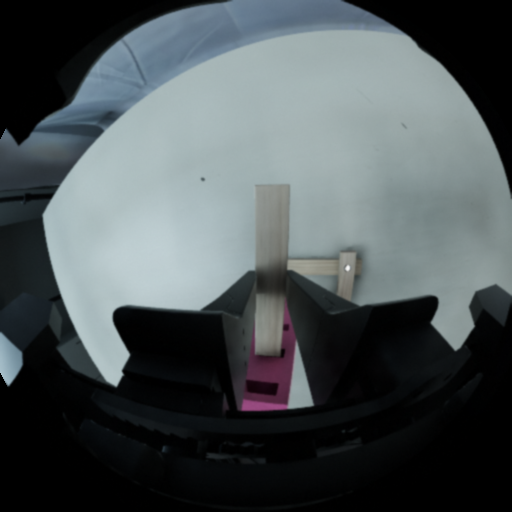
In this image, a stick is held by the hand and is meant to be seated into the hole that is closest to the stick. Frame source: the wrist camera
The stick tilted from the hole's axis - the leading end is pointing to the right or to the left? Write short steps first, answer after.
Leading end at [268, 353]
50 mm back along its center line: [270, 292]
If it were straight, that would be at [264, 290]
The difference has a component of 5.8 px to the right
At about 1.69 px/mm, that's 5.8 / 1.69 = 3.4 mm
Its back end leans asin(3.4 / 50) = 4° that way, so its leading end points to the left
Final answer: left
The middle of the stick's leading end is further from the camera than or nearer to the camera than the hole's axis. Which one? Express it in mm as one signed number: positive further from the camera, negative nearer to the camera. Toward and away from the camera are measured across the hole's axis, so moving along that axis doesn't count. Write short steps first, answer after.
Leading end at [268, 353], hole at [270, 352]
Gap along the axis ≈ 1.1 mm
Pushed straight in, it lands at [268, 354]
Its miss has a component of 1.8 px nearer to the camera
Scale that way ≈ 0.89 px/mm
Offset = 1.8 / 0.89 = 2.0 mm
Final answer: -2.0
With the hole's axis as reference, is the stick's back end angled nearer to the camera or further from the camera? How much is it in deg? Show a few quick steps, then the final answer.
Leading end at [268, 353]
50 mm back along its center line: [270, 292]
If it were straight, that would be at [264, 290]
The difference has a component of 2.3 px nearer to the camera
At about 0.67 px/mm, that's 2.3 / 0.67 = 3.4 mm
Its back end leans asin(3.4 / 50) = 4° that way, so its leading end points further from the camera
Final answer: 4 degrees nearer
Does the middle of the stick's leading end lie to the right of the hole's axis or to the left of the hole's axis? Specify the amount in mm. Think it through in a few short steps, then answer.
Leading end at [268, 353], hole at [270, 352]
Gap along the axis ≈ 1.1 mm
Pushed straight in, it lands at [268, 354]
Its miss has a component of 2.3 px to the left
Scale that way ≈ 1.39 px/mm
Offset = 2.3 / 1.39 = 1.7 mm
Final answer: 1.7 mm left
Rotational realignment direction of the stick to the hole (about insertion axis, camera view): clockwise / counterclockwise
clockwise
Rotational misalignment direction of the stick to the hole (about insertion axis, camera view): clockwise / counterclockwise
counterclockwise
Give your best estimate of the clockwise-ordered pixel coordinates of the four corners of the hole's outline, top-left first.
[258, 346], [285, 348], [283, 357], [254, 355]
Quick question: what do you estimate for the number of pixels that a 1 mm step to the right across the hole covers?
1.4
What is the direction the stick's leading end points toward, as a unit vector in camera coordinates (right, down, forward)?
[0.00, 0.96, 0.29]
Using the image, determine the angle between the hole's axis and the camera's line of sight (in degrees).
48
